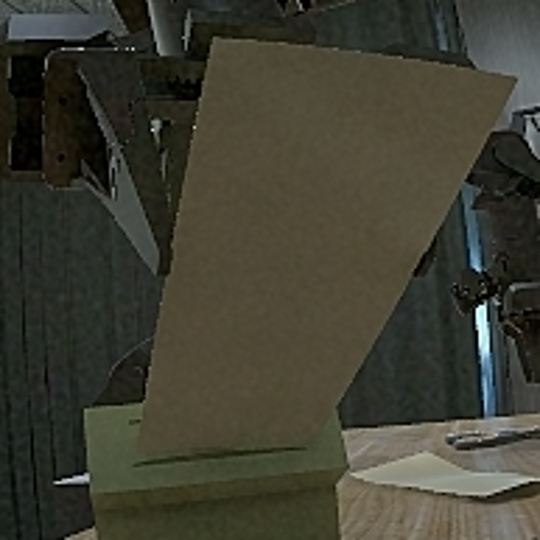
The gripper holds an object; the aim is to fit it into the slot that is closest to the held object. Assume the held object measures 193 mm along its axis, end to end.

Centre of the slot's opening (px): (224, 454)
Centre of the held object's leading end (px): (227, 447)
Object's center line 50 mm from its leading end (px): (252, 386)
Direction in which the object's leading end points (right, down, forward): [-0.18, 0.56, 0.81]
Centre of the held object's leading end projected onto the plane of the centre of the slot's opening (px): (225, 455)
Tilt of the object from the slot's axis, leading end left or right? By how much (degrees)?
Left, 3°
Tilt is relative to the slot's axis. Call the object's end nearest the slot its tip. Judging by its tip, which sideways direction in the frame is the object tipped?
Left
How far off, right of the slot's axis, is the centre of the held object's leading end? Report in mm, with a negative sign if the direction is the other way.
0
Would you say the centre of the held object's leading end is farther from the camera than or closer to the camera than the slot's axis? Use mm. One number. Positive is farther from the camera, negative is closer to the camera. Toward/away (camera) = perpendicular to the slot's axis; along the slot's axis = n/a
-1
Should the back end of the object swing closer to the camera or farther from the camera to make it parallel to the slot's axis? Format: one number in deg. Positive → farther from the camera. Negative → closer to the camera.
-7
